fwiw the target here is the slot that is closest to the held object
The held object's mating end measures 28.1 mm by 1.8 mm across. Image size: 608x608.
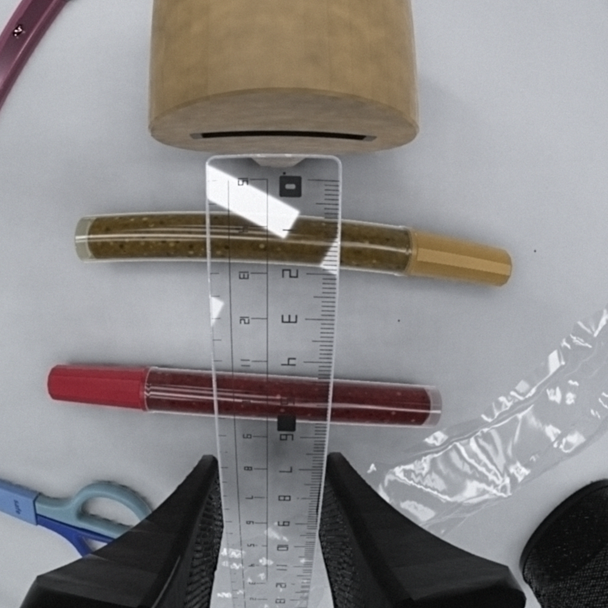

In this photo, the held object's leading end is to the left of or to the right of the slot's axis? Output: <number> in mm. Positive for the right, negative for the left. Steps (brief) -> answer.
Leading end at (273, 154), slot at (283, 133)
Gap along the axis ≈ 2.9 mm
Pushed straight in, it lands at (273, 141)
Its miss has a component of 10.5 px to the left
Scale that way ≈ 5.1 px/mm
Offset = 10.5 / 5.1 = 2.1 mm
Answer: -2.1
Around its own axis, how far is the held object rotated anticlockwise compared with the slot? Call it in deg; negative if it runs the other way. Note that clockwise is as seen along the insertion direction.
3
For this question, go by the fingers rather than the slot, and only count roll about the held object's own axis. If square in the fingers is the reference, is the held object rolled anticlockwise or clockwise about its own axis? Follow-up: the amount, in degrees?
3 degrees anticlockwise
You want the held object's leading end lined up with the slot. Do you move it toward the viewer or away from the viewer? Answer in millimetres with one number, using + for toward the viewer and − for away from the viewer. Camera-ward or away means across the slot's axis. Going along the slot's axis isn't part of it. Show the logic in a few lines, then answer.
Leading end at (273, 154), slot at (283, 133)
Gap along the axis ≈ 2.9 mm
Pushed straight in, it lands at (273, 141)
Its miss has a component of 7.6 px away from the viewer
Scale that way ≈ 1.07 px/mm
Offset = 7.6 / 1.07 = 7.1 mm
Answer: 7.1
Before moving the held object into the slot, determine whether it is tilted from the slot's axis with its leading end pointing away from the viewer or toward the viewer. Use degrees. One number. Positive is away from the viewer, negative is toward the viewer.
-1
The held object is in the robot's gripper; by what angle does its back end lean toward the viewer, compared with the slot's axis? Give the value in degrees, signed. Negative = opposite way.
-1
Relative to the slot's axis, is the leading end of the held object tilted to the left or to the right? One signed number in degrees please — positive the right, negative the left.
0
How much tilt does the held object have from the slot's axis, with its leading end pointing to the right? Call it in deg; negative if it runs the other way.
0
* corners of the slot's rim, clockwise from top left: (199, 133), (367, 135), (362, 140), (203, 138)
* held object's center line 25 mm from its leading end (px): (273, 270)
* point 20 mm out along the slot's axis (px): (283, 234)
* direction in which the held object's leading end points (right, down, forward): [0.00, -0.91, -0.41]
